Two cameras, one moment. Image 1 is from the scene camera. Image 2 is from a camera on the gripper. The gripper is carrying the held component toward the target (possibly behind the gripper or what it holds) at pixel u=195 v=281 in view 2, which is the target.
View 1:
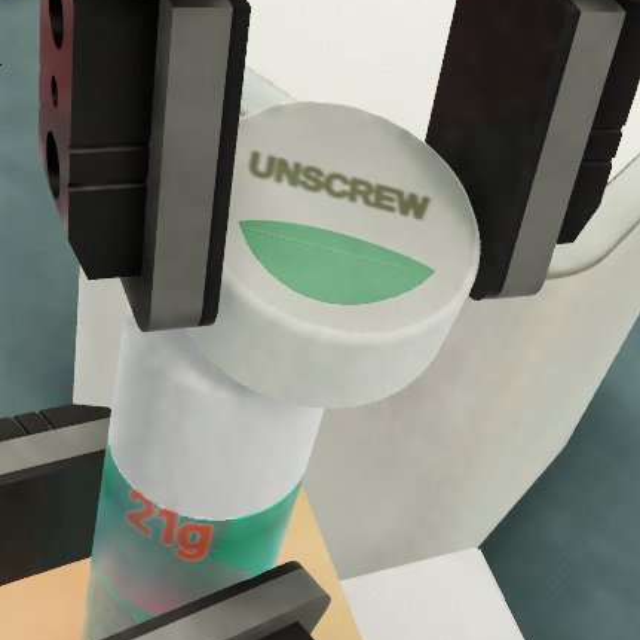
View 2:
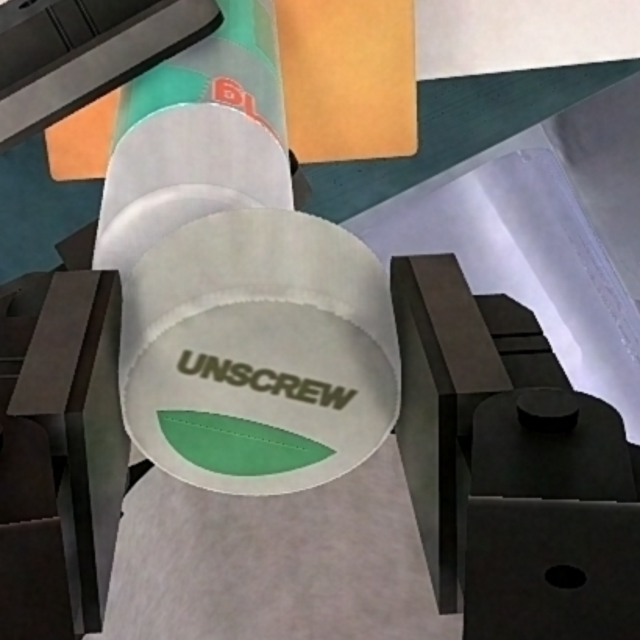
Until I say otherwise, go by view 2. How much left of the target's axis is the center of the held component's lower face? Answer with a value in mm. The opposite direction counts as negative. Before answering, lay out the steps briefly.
Leading end at (257, 315), target at (195, 281)
Gap along the axis ≈ 5.0 mm
Pushed straight on, it lands at (256, 292)
Its miss has a component of 61.0 px right
Scale that way ≈ 8.52 px/mm
Offset = 61.0 / 8.52 = 7.2 mm
Answer: -7.2

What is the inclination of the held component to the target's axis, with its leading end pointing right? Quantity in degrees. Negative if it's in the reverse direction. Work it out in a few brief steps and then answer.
Leading end at (257, 315)
10 mm back along its center line: (260, 377)
If it were straight, that would be at (259, 364)
The difference has a component of 1.4 px right
At about 9.19 px/mm, that's 1.4 / 9.19 = 0.2 mm
Its tail end leans asin(0.2 / 10) = 1° that way, so its leading end points left
Answer: -1

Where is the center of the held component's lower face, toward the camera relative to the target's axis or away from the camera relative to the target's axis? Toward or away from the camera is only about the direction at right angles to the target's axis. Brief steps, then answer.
View 2: leading end at (257, 315), target at (195, 281)
View 1: leading end at (312, 285), target at (239, 309)
Let g be the gap along the axis, d the offset away from view 2's camera, and s the offset to the right in view 2
s ≈ 7.2 mm
In view 2 it looks 3.6 mm out along the axis: 0.51 g + 0.86 d - 0.04 s = 3.6
In view 1 it looks 4.3 mm out along the axis: 0.68 g - 0.68 d + 0.26 s = 4.3
Solving: g = 5.1 mm, d = 1.5 mm
Answer: away

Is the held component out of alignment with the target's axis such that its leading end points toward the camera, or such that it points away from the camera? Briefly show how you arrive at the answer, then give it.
If it were straight, the held component would be seen about 32° from end-on
It's seen about 42° from end-on
Its tail end leans 42 - 32 = 10° away from the camera, so its leading end points toward the camera
Answer: toward
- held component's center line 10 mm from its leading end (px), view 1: (333, 234)
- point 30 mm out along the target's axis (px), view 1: (282, 104)
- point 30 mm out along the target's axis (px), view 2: (189, 437)
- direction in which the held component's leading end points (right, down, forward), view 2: [-0.04, -0.60, 0.80]
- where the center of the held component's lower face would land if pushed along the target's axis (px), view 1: (304, 315)
